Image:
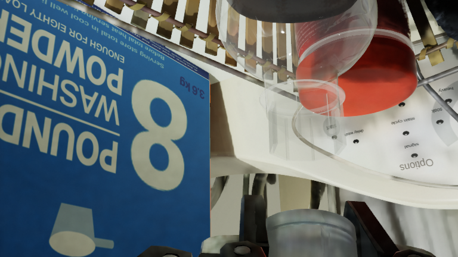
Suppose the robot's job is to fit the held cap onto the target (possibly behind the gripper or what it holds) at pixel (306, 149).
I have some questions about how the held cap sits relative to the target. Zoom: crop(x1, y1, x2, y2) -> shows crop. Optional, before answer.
crop(140, 37, 360, 257)
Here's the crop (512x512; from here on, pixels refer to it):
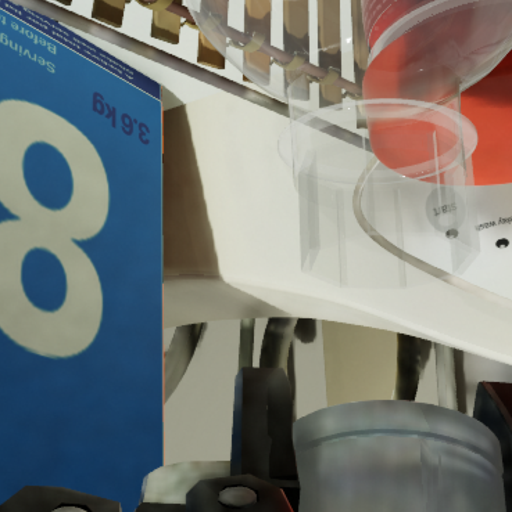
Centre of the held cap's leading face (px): [387, 450]
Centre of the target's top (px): [387, 262]
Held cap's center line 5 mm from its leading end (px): [389, 484]
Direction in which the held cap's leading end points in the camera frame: [0.06, -0.80, 0.60]
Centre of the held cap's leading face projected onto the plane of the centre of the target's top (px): [376, 268]
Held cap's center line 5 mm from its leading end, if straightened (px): [389, 486]

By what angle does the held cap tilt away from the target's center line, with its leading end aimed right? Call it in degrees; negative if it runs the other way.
1

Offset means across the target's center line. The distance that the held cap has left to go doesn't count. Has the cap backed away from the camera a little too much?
Yes

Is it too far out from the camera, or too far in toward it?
Too far out from the camera, 2.6 mm.

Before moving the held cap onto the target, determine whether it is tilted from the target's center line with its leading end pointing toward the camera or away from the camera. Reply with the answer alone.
Away
